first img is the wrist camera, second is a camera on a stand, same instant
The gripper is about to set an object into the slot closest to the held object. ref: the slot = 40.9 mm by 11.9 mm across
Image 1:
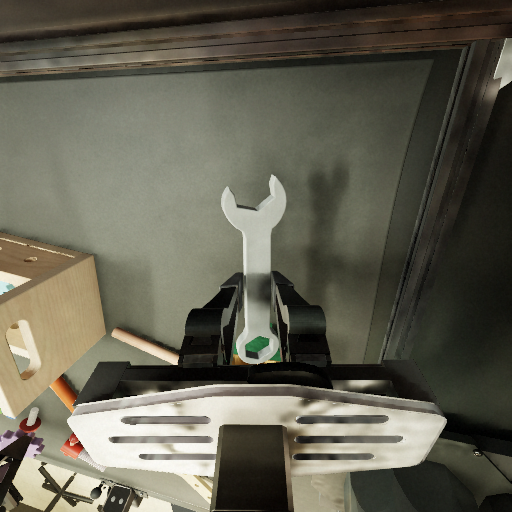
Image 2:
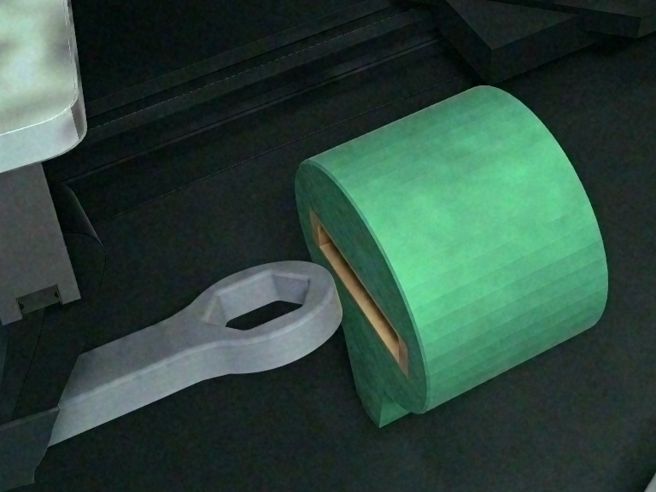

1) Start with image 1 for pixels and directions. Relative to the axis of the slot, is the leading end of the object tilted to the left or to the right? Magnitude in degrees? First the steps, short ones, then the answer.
Leading end at (258, 360)
50 mm back along its center line: (257, 316)
If it were straight, that would be at (256, 315)
The difference has a component of 0.8 px to the right
At about 1.19 px/mm, that's 0.8 / 1.19 = 0.7 mm
Its back end leans asin(0.7 / 50) = 1° that way, so its leading end points to the left
Answer: 1 deg left
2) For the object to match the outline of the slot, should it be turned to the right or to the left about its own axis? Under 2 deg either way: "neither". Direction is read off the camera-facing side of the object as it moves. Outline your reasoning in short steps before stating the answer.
Across its leading end, its midline runs from (250, 361) to (266, 358)
Matched to the slot, that would run from (250, 358) to (266, 361)
So it's rolled about 28° to the right
Answer: Left
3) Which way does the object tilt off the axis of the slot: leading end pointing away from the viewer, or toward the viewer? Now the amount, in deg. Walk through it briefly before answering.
If it were straight, the object would be seen about 44° from end-on
It's seen about 43° from end-on
Its back end leans 44 - 43 = 1° toward the viewer, so its leading end points away from the viewer
Answer: 1 deg away
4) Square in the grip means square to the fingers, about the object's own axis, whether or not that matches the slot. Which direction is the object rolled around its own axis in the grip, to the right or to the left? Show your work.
Across its leading end, its midline runs from (250, 361) to (266, 358)
Square in the fingers, that would run from (250, 360) to (266, 360)
So it's rolled about 15° to the right
Answer: Right
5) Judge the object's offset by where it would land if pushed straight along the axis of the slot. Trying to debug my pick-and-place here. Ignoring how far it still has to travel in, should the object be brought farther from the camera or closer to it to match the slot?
Farther
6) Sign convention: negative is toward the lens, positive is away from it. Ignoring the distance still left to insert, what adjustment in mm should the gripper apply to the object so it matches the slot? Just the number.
0.9
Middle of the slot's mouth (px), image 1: (253, 363)
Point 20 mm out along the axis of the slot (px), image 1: (252, 346)
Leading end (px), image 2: (332, 283)
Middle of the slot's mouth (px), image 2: (356, 289)
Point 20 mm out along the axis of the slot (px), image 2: (283, 323)
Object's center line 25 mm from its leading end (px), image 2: (239, 323)
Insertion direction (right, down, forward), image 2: [0.88, -0.40, 0.24]
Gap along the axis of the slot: 4.3 mm
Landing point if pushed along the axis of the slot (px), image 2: (347, 276)
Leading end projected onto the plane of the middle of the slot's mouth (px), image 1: (258, 363)
